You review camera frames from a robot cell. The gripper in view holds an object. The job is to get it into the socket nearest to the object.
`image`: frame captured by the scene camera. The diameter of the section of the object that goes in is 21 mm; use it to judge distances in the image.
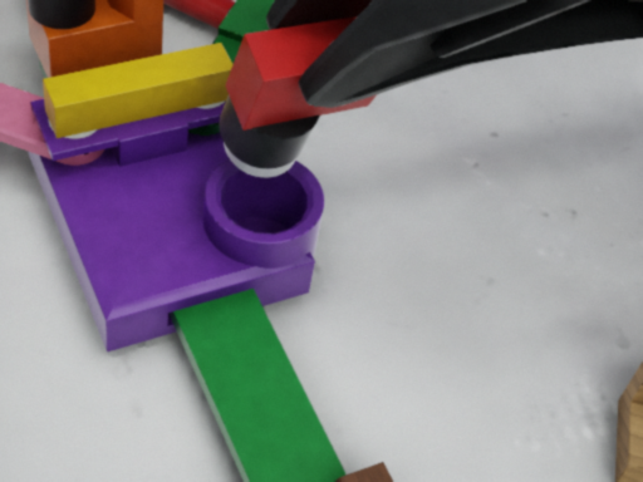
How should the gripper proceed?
Swing the object's back end 10° left and 10° away from the camera, pivoting on its leading end. Shift the object 3.3 mm right and 6.2 mm towards the camera. Then push it straight in.
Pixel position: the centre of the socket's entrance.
(264, 195)
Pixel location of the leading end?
(259, 147)
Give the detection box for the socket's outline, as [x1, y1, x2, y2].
[218, 161, 310, 232]
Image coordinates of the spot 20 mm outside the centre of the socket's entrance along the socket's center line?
(271, 147)
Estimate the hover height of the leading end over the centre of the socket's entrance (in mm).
12.7
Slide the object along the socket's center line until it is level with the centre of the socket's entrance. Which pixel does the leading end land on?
(255, 177)
